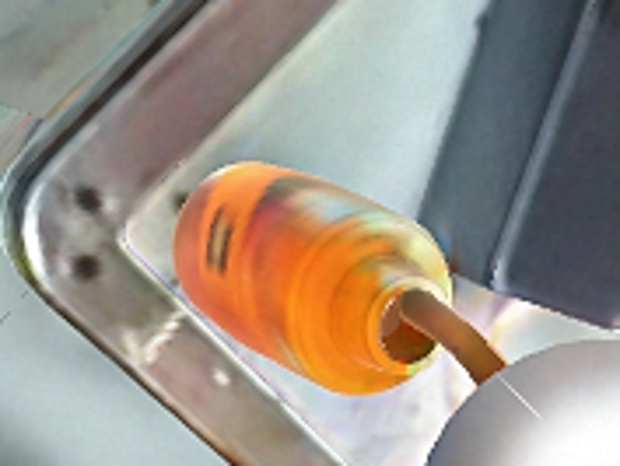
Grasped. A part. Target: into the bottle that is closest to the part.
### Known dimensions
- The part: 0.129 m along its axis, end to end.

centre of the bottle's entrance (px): [411, 326]
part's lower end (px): [414, 304]
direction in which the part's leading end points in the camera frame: [-0.20, -0.36, 0.91]
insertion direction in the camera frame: [-0.46, -0.34, 0.82]
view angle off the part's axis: 18°
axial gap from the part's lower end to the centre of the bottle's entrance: 9.2 mm
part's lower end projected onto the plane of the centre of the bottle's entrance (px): [392, 294]
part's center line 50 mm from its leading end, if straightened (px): [570, 375]
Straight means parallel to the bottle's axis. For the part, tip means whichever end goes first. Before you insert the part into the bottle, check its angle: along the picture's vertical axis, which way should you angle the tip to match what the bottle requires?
Down
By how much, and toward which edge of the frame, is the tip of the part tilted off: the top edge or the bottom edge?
7° toward the top edge
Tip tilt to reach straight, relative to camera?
14° toward the camera.
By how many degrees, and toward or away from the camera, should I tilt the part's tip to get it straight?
14 degrees, toward the camera.
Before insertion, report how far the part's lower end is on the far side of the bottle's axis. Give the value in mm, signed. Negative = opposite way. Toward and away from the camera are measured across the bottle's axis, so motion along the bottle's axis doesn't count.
-7.2
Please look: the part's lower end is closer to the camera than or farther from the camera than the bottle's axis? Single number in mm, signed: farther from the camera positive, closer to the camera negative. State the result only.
-7.2
